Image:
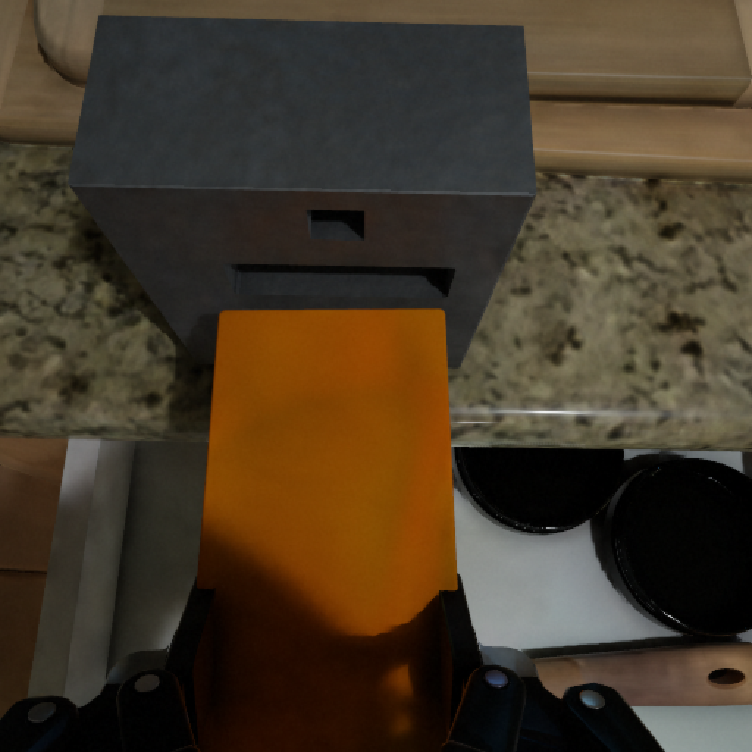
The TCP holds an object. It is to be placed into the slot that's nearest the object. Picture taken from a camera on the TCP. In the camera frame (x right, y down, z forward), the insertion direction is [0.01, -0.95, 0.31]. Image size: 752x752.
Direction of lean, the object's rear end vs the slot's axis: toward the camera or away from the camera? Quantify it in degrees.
2° away
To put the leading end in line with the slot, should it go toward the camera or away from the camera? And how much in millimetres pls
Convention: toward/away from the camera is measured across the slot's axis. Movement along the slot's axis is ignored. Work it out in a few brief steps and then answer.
Leading end at (333, 319), slot at (340, 281)
Gap along the axis ≈ 10.8 mm
Pushed straight in, it lands at (335, 286)
Its miss has a component of 5.3 px away from the camera
Scale that way ≈ 1.45 px/mm
Offset = 5.3 / 1.45 = 3.7 mm
=> 3.7 mm toward
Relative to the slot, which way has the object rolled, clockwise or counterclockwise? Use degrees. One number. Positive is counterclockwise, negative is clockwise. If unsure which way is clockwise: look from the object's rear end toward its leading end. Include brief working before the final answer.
Across its leading end, its midline runs from (225, 319) to (440, 319)
Matched to the slot, that would run from (225, 319) to (441, 319)
So it's rolled about 0°
=> 0
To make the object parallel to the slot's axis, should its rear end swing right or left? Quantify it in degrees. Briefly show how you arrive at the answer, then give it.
Leading end at (333, 319)
50 mm back along its center line: (332, 485)
If it were straight, that would be at (328, 484)
The difference has a component of 4.0 px right
At about 3.57 px/mm, that's 4.0 / 3.57 = 1.1 mm
Its rear end leans asin(1.1 / 50) = 1° that way, so its leading end points left
=> 1° left
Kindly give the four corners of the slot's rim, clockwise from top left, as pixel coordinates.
(221, 263), (456, 268), (447, 298), (234, 294)
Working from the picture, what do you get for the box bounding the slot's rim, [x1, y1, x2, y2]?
[221, 263, 456, 298]
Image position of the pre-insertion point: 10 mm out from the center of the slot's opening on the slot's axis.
(339, 312)
